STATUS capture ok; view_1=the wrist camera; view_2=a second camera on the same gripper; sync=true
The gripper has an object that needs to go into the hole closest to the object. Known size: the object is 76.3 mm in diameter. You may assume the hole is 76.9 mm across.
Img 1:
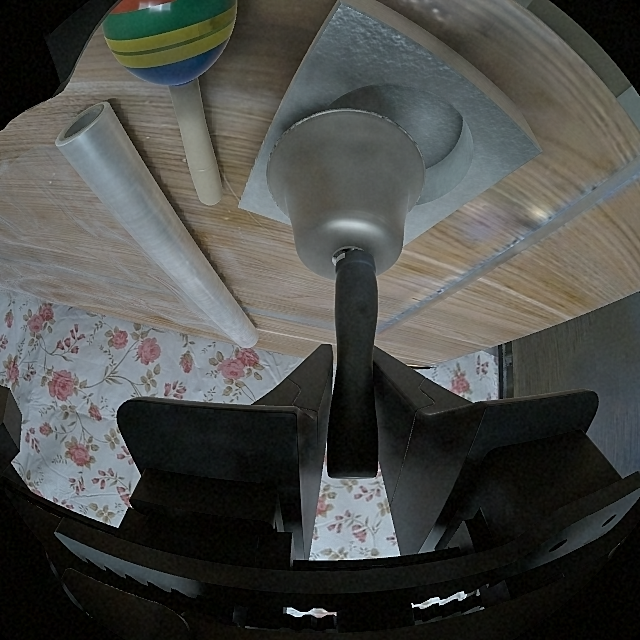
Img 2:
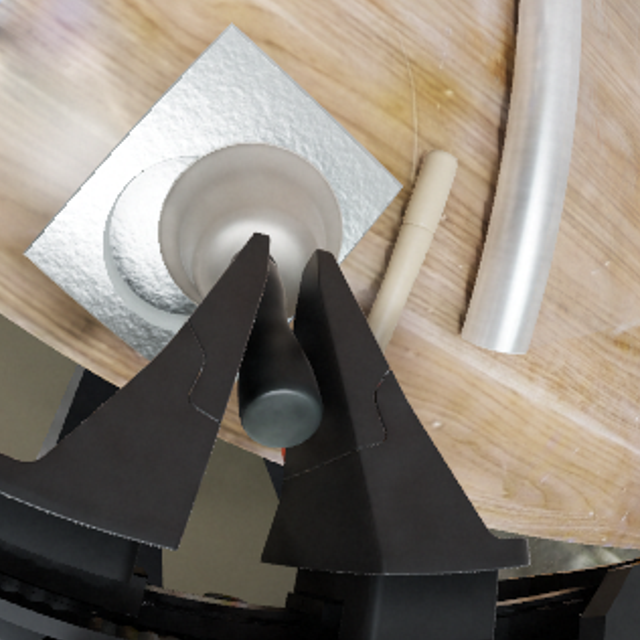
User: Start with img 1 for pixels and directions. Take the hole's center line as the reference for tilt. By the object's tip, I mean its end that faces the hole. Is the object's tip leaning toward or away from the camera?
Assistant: It's leaning away from the camera.

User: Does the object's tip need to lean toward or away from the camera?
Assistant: It needs to lean toward the camera.

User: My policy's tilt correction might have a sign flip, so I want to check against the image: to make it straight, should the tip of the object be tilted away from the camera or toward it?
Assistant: The tip should be tilted toward the camera.

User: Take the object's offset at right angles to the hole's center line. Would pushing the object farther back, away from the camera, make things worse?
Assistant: Yes

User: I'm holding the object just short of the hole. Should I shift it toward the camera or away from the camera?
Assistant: I should shift it toward the camera.

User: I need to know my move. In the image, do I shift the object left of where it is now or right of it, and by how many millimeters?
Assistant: Right of it, 21 mm

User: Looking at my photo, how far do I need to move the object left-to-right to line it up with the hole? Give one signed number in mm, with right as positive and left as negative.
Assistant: +21 mm

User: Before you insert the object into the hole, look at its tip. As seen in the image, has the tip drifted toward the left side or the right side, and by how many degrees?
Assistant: The left side, 6 degrees

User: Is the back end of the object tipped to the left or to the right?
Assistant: right

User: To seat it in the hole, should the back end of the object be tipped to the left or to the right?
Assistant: left
